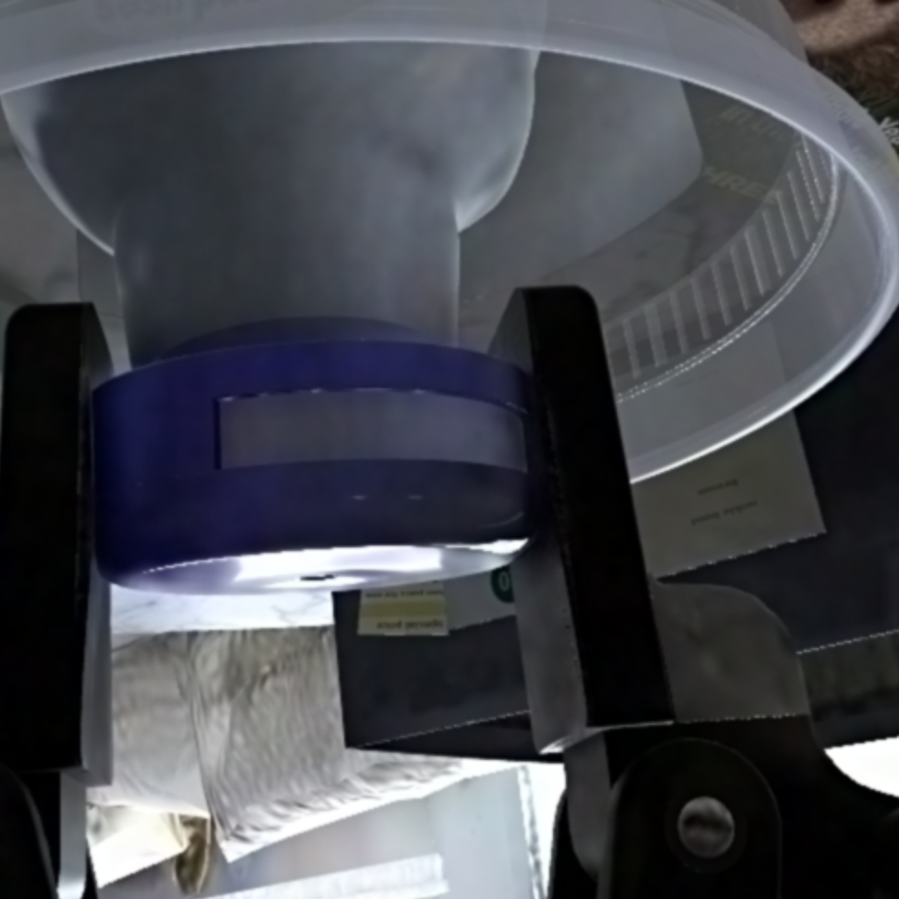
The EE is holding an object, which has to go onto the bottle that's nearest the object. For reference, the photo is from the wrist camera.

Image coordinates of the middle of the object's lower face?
(309, 400)

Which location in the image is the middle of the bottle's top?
(297, 386)

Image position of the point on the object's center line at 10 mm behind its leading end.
(314, 512)

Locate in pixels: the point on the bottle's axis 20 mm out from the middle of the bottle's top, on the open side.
(312, 596)

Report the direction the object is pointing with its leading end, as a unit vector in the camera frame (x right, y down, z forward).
[-0.06, -0.94, 0.33]

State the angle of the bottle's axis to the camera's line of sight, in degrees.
67

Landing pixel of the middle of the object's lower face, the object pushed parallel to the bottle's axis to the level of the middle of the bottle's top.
(306, 364)

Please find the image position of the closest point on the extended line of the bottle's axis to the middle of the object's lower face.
(300, 421)

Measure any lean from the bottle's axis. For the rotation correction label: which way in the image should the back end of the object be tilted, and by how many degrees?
Right, 2°

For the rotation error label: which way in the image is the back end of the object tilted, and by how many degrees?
Left, 2°

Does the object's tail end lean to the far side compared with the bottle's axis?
Yes

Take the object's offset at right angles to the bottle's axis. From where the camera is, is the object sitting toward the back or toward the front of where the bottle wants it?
front

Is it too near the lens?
Yes
